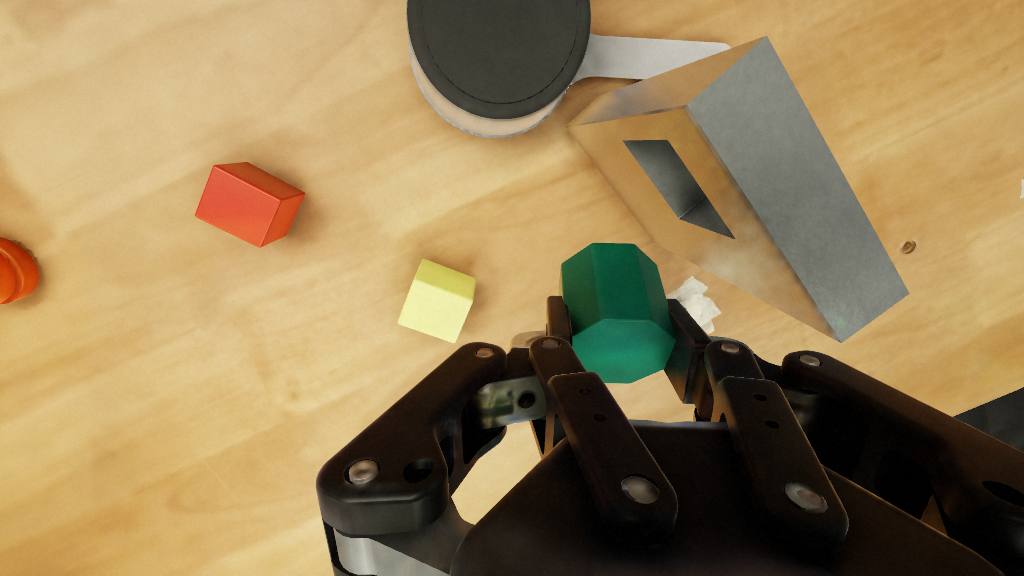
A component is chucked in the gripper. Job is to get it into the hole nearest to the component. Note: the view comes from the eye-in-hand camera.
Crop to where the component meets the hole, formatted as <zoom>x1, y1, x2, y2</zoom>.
<zoom>450, 0, 980, 530</zoom>
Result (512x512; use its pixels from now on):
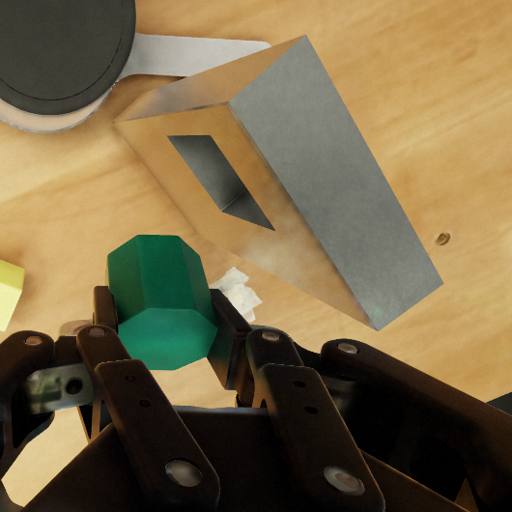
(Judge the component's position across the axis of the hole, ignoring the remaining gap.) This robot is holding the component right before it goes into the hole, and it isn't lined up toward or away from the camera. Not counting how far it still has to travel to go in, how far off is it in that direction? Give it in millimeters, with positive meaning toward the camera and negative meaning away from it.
+4 mm
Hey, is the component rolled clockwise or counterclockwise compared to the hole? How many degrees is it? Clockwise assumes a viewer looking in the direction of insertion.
Clockwise, 16 deg
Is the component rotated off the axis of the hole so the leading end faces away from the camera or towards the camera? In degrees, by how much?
Towards, 24 deg
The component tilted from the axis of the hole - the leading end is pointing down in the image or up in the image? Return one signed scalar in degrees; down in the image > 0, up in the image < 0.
8
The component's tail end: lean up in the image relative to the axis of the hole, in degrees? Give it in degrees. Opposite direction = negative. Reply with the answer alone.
8
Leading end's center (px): (198, 279)
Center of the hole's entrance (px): (216, 179)
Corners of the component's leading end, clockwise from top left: (175, 232), (202, 257), (224, 332), (193, 307)
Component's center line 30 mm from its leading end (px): (133, 315)
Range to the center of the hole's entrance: 17.2 cm
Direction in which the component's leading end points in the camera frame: [0.69, -0.48, -0.54]
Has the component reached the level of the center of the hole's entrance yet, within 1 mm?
No
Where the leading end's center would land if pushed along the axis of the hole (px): (264, 226)
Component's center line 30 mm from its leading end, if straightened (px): (134, 331)
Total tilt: 25 deg
